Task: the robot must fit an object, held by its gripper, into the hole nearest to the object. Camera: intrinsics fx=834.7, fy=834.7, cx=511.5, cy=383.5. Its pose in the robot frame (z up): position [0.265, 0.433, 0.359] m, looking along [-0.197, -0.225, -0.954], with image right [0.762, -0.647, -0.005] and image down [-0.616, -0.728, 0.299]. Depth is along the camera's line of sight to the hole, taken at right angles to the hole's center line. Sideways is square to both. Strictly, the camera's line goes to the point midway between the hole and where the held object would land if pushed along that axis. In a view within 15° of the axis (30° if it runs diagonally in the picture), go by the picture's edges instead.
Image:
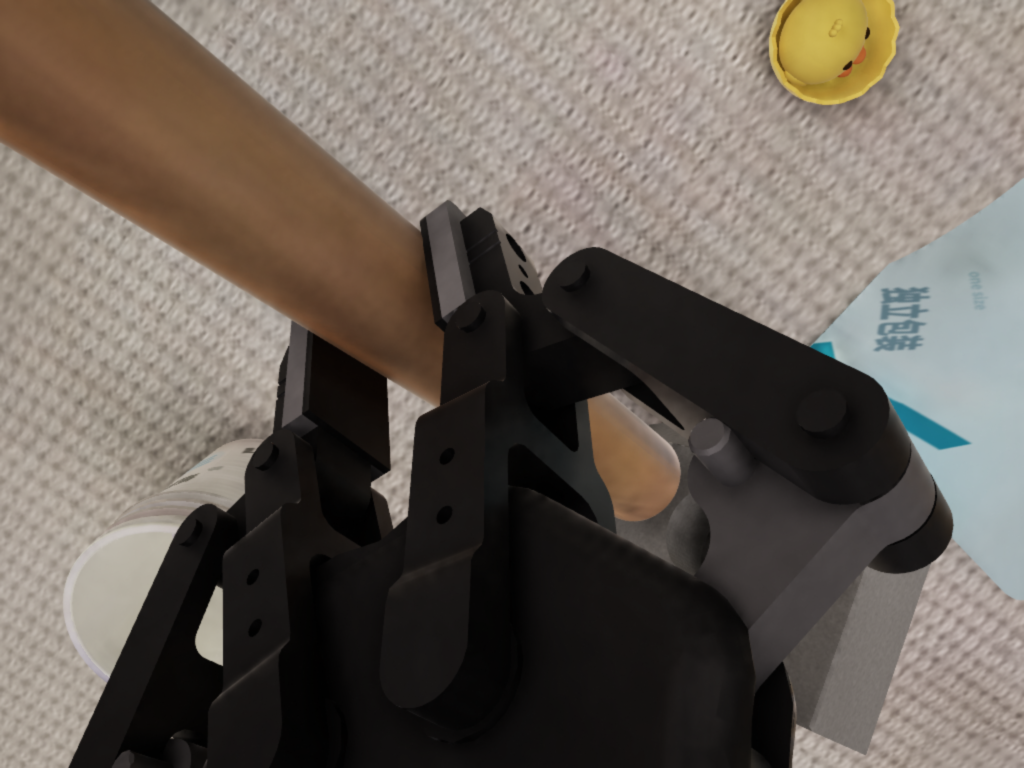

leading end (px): (638, 477)
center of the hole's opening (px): (709, 530)
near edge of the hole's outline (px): (746, 556)
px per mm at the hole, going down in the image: 3.2
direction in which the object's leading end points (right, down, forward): [0.52, 0.38, 0.76]
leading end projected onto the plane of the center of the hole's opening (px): (672, 501)
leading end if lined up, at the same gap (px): (675, 507)

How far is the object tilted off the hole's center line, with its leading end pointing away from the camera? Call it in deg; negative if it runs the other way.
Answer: +10

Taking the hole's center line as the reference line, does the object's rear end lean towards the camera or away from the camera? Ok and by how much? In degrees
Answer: towards, 10°

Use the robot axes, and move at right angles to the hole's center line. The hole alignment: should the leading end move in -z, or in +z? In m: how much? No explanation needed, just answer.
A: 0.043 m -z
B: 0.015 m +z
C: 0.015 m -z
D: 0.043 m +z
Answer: B

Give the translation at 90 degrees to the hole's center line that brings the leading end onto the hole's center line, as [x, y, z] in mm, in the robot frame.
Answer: [5.1, -8.0, 15.4]

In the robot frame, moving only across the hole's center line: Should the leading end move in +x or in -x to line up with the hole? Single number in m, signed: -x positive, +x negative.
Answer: -0.005

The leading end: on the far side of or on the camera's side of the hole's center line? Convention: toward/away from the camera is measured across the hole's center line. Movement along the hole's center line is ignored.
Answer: far side

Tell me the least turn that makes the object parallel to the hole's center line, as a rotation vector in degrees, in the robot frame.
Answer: [-9, -3, 3]

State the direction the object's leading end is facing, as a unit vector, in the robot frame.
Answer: [0.01, -0.79, -0.62]
